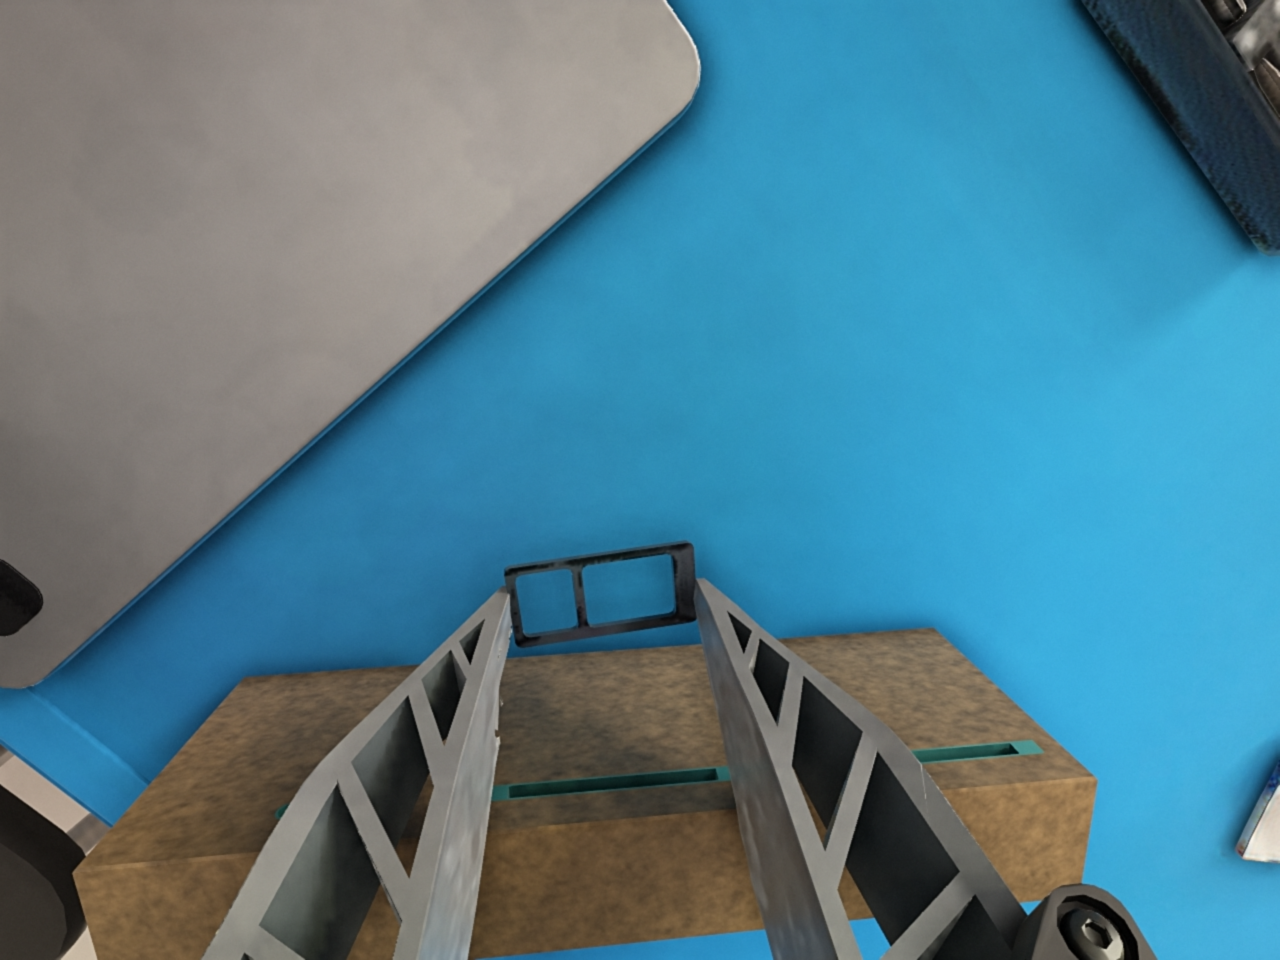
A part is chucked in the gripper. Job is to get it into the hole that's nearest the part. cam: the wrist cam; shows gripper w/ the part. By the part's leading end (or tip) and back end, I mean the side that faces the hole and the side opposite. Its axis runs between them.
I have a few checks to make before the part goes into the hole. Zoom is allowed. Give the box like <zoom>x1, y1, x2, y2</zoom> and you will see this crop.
<zoom>370, 500, 770, 900</zoom>
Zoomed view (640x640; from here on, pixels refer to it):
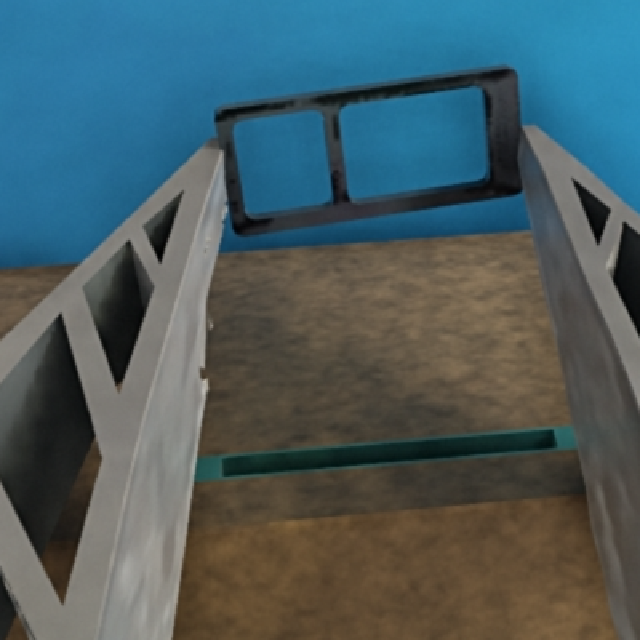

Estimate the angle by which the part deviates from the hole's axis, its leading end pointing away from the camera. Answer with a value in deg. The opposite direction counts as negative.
0.6

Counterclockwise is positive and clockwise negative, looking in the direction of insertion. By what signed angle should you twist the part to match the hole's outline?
-8.8°

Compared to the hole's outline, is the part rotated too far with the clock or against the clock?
against

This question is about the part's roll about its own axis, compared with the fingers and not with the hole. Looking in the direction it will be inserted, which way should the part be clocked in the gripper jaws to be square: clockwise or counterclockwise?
Clockwise

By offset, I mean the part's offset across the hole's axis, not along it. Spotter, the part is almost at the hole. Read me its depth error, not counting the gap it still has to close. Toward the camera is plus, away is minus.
-13 mm

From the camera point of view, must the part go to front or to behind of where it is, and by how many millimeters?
To front, 13 mm

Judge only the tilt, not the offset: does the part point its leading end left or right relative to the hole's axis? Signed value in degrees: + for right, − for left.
0.4
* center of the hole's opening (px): [390, 452]
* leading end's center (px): [381, 213]
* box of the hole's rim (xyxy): [219, 429, 558, 477]
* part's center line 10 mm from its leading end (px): [376, 123]
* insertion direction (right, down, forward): [0.03, 0.97, 0.26]
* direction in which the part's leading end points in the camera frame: [0.04, 0.96, 0.27]
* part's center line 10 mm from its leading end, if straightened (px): [377, 122]
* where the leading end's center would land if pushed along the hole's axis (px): [389, 370]
